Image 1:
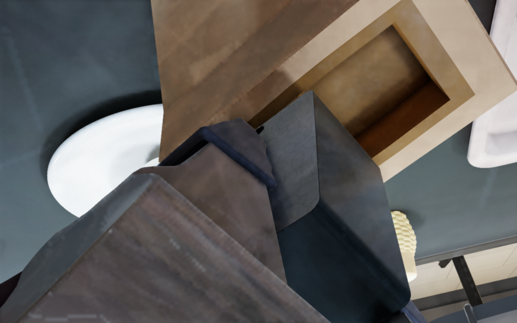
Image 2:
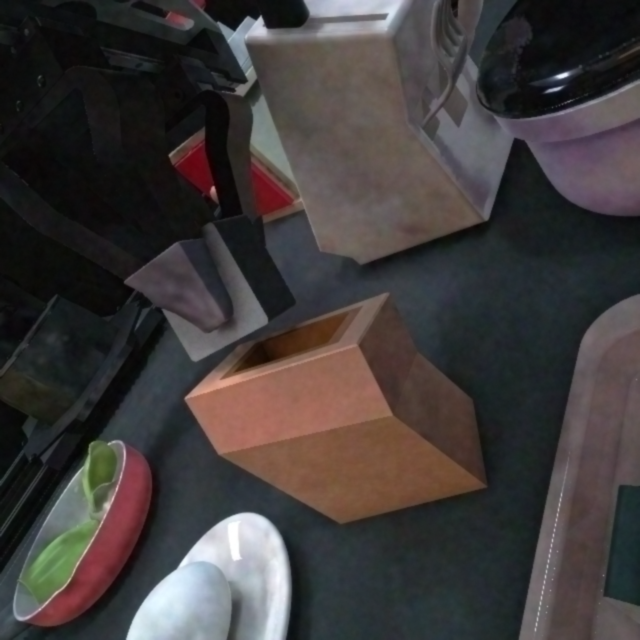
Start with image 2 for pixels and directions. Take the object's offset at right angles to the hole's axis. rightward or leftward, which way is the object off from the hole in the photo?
leftward

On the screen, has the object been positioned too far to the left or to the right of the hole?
It has been positioned too far to the left.

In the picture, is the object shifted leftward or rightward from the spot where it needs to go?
It's shifted leftward.

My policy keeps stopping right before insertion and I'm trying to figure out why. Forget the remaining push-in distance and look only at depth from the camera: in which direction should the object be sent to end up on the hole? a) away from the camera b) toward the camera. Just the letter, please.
b

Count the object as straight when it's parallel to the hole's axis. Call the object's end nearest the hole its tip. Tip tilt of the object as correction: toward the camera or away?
As correction, the tip should be tilted 9° away from the camera.
